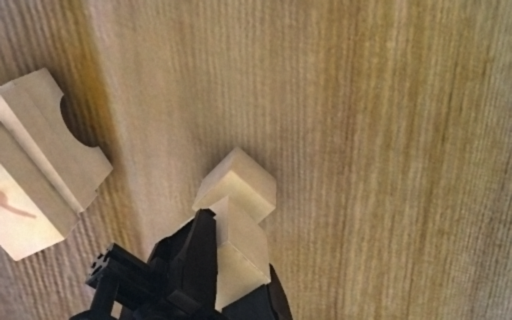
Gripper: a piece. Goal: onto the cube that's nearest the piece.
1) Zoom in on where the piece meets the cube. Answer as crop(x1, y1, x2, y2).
crop(120, 130, 300, 310)
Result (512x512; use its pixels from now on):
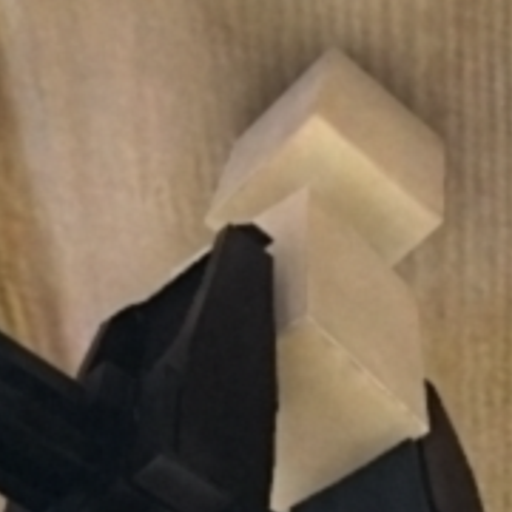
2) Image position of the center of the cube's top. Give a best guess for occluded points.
(322, 223)
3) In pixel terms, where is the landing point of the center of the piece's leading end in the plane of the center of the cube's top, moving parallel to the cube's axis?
(302, 239)
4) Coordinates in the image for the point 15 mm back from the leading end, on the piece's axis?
(292, 347)
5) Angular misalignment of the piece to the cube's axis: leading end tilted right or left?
Left
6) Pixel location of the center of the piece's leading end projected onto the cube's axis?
(314, 263)
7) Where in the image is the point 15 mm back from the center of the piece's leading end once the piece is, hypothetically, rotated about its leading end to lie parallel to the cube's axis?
(281, 338)
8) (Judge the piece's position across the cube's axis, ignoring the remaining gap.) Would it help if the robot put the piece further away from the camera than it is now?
No
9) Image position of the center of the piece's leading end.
(293, 280)
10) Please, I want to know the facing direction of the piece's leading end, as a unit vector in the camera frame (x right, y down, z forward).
[-0.06, -0.53, 0.85]
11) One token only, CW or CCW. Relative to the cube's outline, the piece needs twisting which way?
CCW
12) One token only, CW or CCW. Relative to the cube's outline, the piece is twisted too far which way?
CW
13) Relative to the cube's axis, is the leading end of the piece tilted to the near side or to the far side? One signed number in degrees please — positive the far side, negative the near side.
-6
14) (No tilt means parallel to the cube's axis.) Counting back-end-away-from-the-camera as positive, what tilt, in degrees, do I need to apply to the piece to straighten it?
-6 degrees
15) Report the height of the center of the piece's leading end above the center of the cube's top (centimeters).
1.2
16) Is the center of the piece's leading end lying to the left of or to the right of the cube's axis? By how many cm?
0.3 cm left
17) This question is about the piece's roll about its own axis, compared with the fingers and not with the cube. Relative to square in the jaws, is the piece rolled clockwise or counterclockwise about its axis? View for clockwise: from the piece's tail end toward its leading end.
Clockwise
